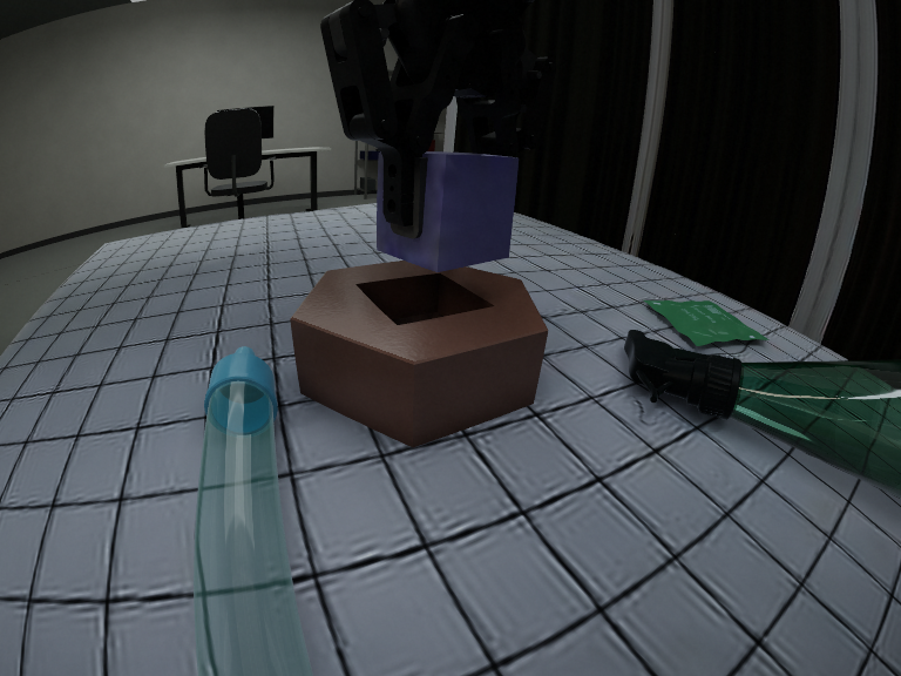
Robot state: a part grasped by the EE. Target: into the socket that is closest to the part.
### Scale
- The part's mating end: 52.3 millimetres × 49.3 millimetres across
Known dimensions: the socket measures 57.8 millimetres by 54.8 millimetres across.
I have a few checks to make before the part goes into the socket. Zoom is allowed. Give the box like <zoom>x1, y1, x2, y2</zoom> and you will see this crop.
<zoom>260, 120, 570, 430</zoom>
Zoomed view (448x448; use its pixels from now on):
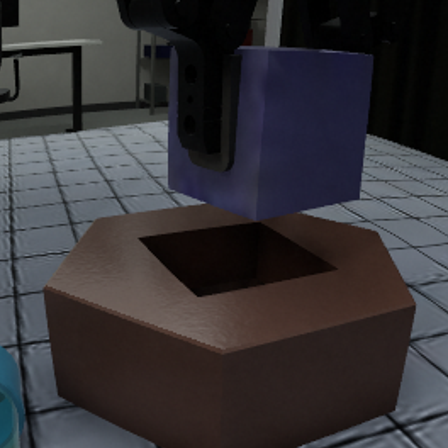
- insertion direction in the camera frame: [-0.06, 0.88, 0.46]
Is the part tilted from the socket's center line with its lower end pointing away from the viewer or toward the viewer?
toward
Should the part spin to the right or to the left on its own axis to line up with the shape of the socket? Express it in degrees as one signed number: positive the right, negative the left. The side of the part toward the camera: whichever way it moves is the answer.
-10
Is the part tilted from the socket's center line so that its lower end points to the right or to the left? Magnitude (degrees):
1° right
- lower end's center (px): (261, 193)
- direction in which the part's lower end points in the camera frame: [-0.04, 0.90, 0.44]
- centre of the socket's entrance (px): (232, 252)
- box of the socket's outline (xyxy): [135, 220, 340, 298]
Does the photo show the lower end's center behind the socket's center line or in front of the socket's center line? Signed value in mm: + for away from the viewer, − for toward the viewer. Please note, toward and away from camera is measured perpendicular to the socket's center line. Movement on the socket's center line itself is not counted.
+6
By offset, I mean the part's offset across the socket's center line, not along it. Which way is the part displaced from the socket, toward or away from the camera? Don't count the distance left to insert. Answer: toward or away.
away
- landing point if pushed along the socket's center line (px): (258, 247)
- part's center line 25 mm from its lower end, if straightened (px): (266, 125)
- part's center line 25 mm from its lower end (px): (264, 124)
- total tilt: 2°
